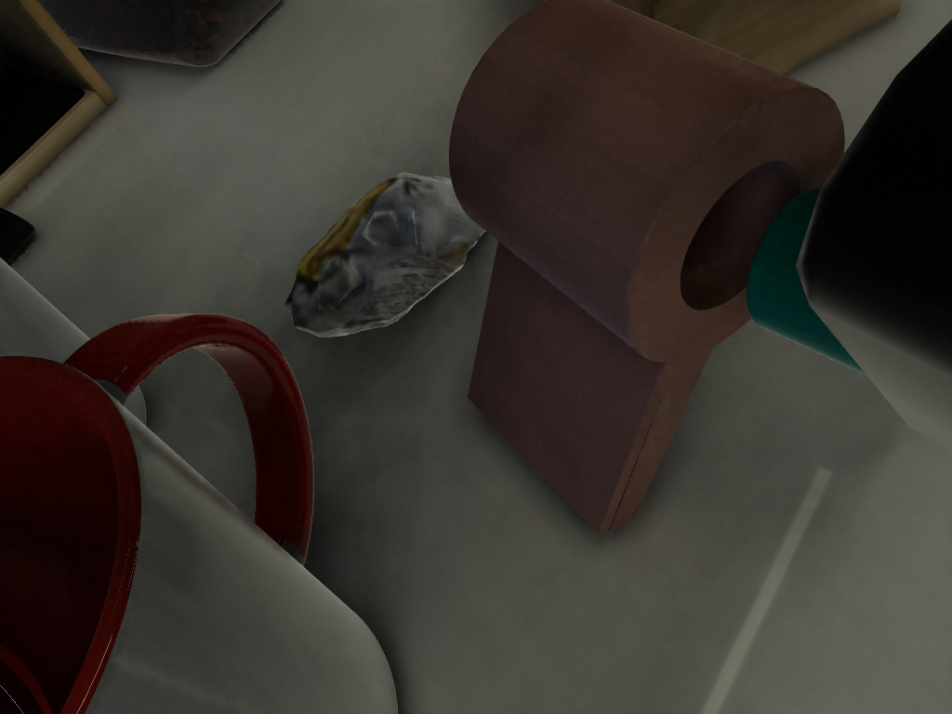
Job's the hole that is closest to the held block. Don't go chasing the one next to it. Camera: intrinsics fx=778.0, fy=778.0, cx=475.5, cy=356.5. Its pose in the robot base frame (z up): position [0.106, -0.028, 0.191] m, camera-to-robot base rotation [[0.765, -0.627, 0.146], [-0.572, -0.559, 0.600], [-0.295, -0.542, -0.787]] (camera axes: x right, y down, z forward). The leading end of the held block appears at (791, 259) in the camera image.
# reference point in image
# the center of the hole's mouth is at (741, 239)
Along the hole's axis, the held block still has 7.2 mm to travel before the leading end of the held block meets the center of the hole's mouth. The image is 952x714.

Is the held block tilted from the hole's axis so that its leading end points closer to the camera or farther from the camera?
farther
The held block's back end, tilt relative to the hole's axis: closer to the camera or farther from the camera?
closer
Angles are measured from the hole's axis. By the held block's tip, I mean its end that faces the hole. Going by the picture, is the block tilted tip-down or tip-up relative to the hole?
tip-down
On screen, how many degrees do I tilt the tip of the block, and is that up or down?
9°, up
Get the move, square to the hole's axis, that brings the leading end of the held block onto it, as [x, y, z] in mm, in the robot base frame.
[-5.7, 0.0, 5.9]
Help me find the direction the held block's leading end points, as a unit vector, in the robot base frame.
[-0.09, 0.98, -0.16]
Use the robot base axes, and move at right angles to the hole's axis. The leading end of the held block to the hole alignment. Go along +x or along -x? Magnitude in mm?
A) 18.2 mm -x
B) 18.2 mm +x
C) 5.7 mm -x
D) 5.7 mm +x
C
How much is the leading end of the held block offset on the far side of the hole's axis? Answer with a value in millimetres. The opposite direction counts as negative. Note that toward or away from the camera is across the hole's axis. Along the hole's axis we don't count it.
8.1
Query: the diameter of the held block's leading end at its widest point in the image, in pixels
152 px
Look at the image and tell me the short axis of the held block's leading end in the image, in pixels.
73 px
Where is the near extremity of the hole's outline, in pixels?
(704, 217)
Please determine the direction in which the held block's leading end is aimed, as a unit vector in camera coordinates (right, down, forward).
[-0.58, -0.41, 0.70]
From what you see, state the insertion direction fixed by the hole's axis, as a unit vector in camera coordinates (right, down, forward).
[-0.57, -0.56, 0.60]
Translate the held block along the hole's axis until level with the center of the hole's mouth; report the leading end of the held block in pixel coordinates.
(762, 241)
